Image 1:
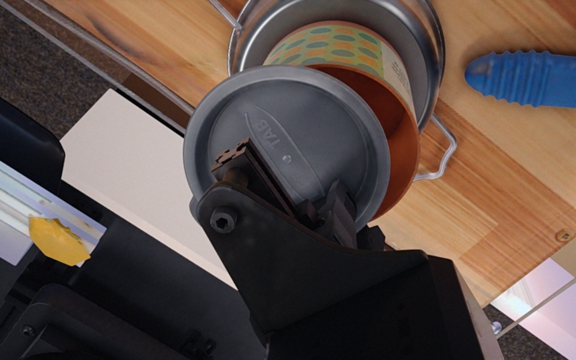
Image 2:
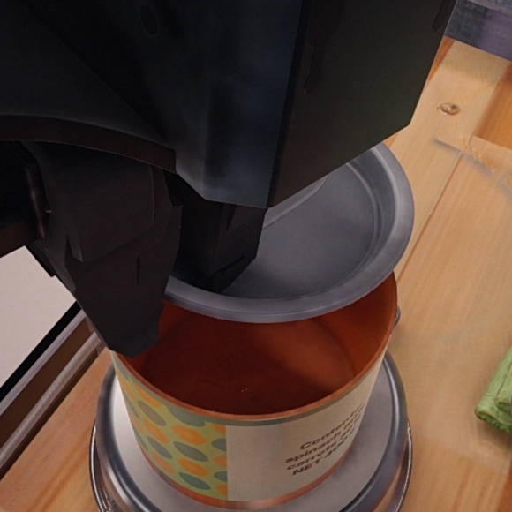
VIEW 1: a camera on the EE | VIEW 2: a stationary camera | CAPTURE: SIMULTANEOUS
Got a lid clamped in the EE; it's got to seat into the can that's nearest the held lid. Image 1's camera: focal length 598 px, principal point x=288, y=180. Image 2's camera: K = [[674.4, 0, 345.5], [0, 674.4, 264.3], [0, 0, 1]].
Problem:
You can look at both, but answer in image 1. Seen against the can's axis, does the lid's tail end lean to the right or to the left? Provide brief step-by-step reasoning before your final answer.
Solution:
Leading end at x=287, y=158
10 mm back along its center line: x=282, y=172
If it were straight, that would be at x=284, y=173
The difference has a component of 1.7 px to the left
At about 3.24 px/mm, that's 1.7 / 3.24 = 0.5 mm
Its tail end leans asin(0.5 / 10) = 3° that way, so its leading end points to the right
=> left
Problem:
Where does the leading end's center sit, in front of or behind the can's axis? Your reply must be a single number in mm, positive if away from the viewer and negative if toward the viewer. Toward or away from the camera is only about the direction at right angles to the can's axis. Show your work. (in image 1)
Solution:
Image 1: leading end at x=287, y=158, can at x=325, y=153
Image 2: leading end at x=257, y=209, can at x=252, y=281
Let g be the gap along the axis, d the offset away from image 1's camera, and s the offset to the right in image 1
s ≈ -12.3 mm
In image 1 it looks 2.4 mm out along the axis: 0.46 g + 0.89 d + 0.06 s = 2.4
In image 2 it looks 15.6 mm out along the axis: 0.57 g - 0.06 d - 0.82 s = 15.6
Solving: g = 9.5 mm, d = -1.4 mm
=> -1.4
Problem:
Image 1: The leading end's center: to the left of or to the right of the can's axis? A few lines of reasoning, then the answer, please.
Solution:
Leading end at x=287, y=158, can at x=325, y=153
Gap along the axis ≈ 9.6 mm
Pushed straight in, it lands at x=289, y=145
Its miss has a component of 36.3 px to the left
Scale that way ≈ 2.96 px/mm
Offset = 36.3 / 2.96 = 12.3 mm
=> left
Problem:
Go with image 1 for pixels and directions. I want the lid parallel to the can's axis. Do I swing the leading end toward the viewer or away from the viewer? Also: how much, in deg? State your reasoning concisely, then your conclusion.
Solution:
If it were straight, the lid would be seen about 28° from end-on
It's seen about 27° from end-on
Its tail end leans 28 - 27 = 1° toward the viewer, so its leading end points away from the viewer
=> toward, 1 degree
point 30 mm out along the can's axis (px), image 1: x=321, y=200
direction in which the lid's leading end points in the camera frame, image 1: [0.14, -0.46, 0.88]
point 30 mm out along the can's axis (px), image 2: x=255, y=187
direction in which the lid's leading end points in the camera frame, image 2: [-0.15, 0.63, 0.76]
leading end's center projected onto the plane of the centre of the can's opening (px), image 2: x=256, y=236
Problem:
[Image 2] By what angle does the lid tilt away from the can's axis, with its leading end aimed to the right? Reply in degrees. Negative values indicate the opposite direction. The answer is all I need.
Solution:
-2
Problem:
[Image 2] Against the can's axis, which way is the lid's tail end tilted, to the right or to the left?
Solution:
right
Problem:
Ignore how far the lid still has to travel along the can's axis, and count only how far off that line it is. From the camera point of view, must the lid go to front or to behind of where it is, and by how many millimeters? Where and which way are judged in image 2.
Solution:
To front, 12.3 mm
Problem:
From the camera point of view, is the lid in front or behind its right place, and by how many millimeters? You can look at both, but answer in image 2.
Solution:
Behind, 12.3 mm
